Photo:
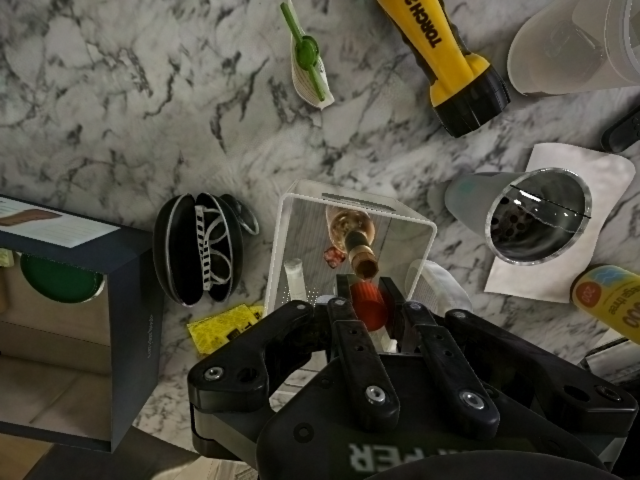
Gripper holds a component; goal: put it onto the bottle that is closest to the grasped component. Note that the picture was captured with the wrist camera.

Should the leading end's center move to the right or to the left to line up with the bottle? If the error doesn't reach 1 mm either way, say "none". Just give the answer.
right
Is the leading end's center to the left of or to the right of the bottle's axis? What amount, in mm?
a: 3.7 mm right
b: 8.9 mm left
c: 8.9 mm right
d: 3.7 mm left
b
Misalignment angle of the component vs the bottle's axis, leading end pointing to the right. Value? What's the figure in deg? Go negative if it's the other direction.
1
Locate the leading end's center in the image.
(362, 297)
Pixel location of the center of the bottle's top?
(366, 269)
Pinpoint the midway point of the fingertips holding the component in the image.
(361, 289)
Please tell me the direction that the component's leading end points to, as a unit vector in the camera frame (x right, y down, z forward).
[0.00, -0.37, 0.93]
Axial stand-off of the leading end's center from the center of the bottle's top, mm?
36.1 mm
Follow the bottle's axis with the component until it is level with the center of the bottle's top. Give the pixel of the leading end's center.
(354, 270)
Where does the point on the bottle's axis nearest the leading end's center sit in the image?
(377, 296)
